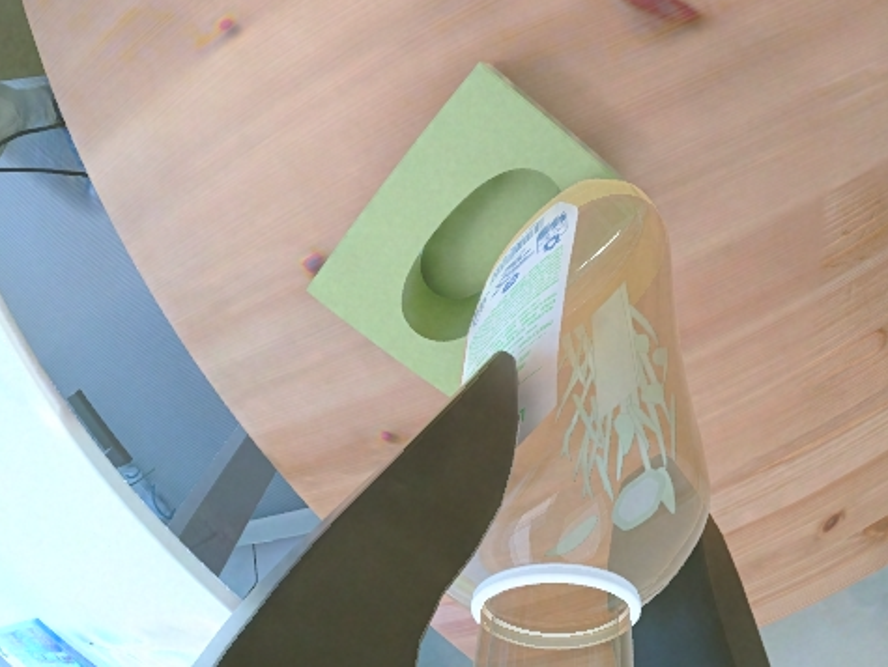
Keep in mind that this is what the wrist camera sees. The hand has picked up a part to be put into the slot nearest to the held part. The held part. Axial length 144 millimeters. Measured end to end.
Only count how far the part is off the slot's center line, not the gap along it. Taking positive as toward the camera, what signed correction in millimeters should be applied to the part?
-3 mm
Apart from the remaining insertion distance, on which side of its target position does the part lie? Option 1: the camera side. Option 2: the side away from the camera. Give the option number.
1
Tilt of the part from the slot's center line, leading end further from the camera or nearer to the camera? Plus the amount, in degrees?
Nearer, 4°
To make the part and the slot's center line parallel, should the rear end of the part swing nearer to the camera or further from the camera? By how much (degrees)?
Nearer, 4°
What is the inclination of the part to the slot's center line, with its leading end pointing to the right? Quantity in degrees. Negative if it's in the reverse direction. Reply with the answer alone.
3
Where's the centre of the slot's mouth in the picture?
[479, 260]
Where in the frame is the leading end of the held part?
[562, 259]
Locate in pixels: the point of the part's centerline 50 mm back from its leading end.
[563, 336]
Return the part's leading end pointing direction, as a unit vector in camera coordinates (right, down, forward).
[0.07, -0.34, 0.94]
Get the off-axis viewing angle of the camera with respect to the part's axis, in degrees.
24°
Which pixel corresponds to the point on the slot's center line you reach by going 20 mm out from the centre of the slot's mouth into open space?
[474, 282]
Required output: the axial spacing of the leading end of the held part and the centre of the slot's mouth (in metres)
0.005 m
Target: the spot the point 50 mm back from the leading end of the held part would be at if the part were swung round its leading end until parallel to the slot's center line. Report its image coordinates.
[574, 325]
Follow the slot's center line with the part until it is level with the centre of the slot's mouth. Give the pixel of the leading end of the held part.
[561, 253]
